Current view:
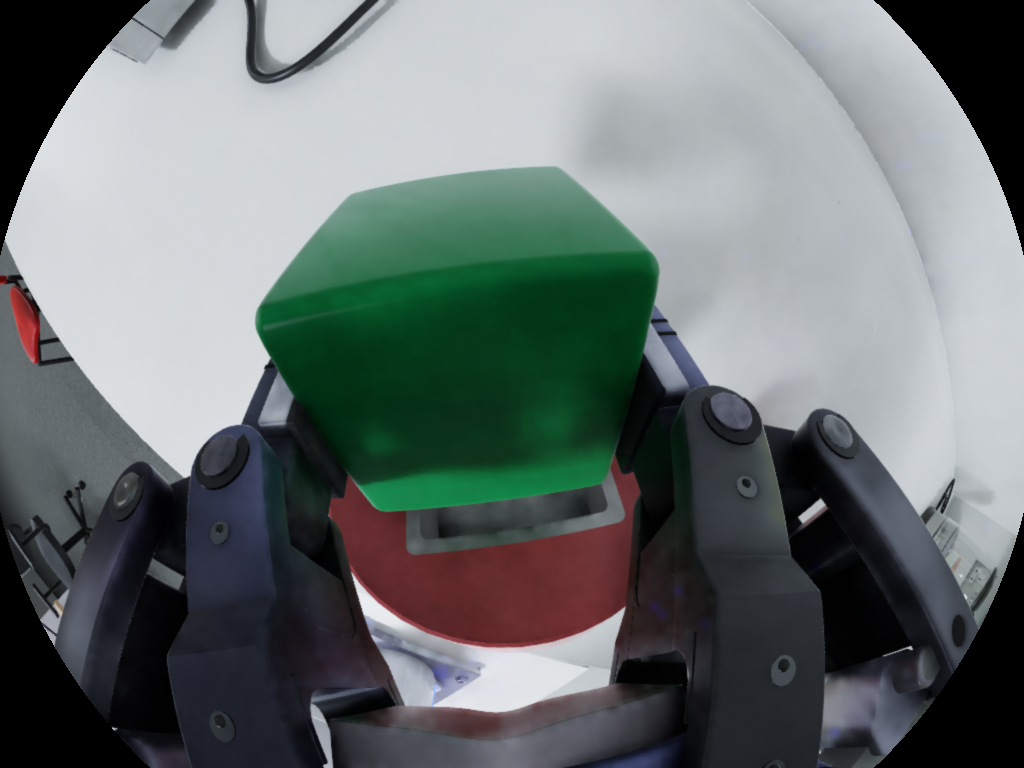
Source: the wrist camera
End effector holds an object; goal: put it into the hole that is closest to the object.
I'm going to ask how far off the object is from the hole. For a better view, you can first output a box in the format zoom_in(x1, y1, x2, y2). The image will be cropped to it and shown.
zoom_in(250, 150, 840, 740)
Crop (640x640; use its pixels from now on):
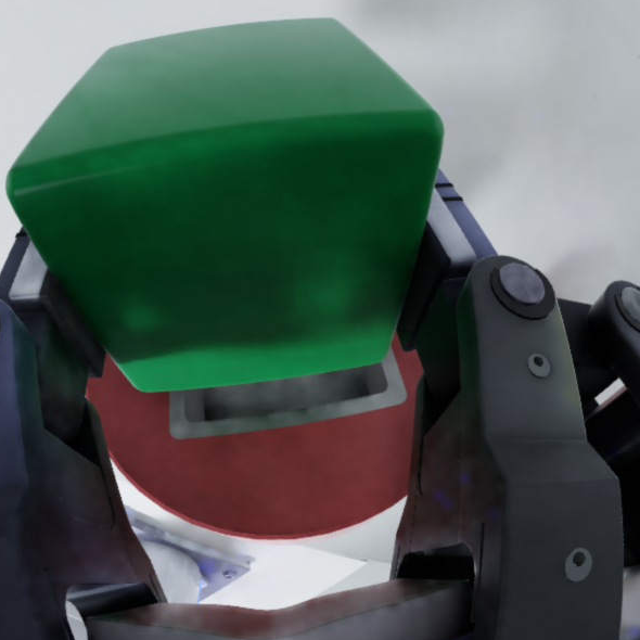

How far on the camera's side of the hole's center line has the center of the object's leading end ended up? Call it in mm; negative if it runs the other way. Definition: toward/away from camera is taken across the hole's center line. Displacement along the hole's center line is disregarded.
3.1

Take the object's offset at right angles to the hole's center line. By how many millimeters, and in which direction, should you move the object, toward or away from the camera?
3.1 mm away from the camera
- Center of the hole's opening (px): (274, 323)
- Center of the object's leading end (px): (251, 284)

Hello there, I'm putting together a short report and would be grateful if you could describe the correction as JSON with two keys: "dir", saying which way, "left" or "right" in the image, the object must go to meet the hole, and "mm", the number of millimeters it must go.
{"dir": "right", "mm": 4.0}

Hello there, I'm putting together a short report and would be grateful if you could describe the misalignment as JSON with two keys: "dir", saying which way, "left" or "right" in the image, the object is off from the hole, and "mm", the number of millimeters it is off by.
{"dir": "left", "mm": 4.0}
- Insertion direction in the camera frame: [0.06, 0.70, 0.71]

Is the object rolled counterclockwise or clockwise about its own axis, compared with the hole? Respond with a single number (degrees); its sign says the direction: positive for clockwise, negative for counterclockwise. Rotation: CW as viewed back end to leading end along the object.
1
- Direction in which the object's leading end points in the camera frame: [0.05, 0.70, 0.71]
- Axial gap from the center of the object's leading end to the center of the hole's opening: 21.3 mm
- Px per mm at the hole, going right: 3.7

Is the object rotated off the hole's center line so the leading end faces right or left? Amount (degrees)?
Left, 1 deg

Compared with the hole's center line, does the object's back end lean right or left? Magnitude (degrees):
Right, 1 deg

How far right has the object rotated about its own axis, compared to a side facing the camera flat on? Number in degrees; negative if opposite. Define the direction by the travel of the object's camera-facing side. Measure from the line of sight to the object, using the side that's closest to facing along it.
-4
